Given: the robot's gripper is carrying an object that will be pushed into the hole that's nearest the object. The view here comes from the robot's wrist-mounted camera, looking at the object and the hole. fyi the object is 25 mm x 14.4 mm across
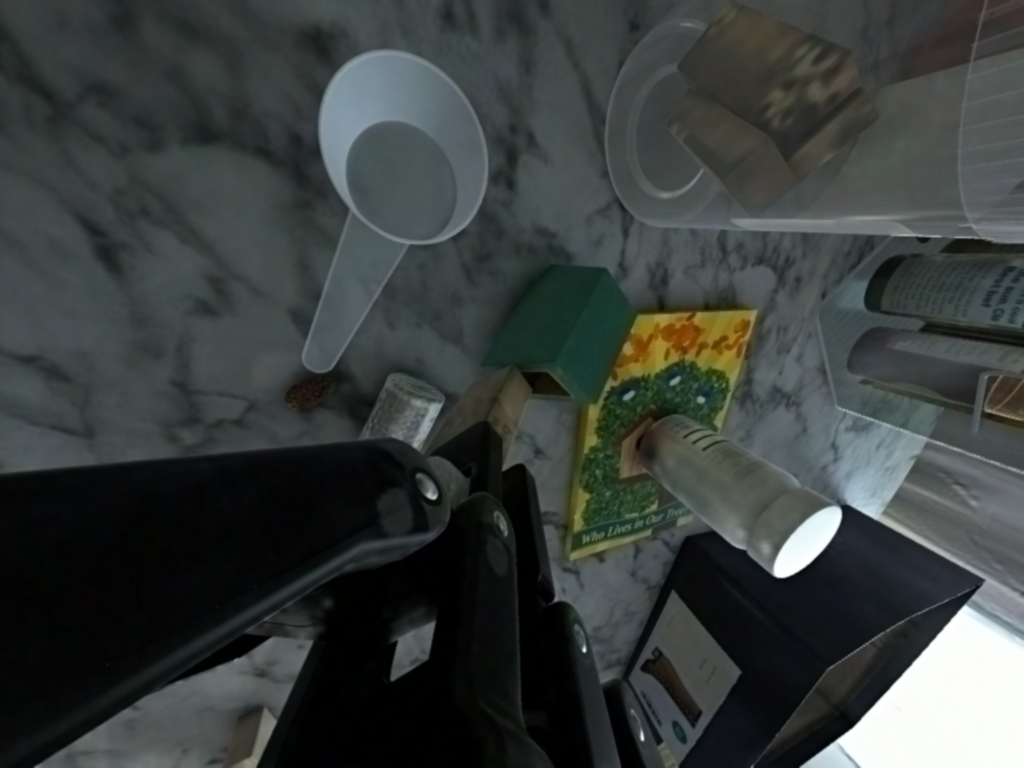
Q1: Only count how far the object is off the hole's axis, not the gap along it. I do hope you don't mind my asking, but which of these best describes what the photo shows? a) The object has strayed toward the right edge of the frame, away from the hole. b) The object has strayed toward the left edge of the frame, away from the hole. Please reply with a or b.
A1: b

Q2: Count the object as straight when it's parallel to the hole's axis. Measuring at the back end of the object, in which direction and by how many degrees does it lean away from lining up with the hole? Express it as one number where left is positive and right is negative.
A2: -4°

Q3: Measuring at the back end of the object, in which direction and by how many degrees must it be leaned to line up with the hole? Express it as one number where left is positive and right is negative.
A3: +4°

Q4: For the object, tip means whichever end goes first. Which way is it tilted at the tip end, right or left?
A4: left

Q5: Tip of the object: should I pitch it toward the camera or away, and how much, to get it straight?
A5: Toward, 32°

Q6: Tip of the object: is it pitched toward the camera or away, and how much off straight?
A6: Away, 32°
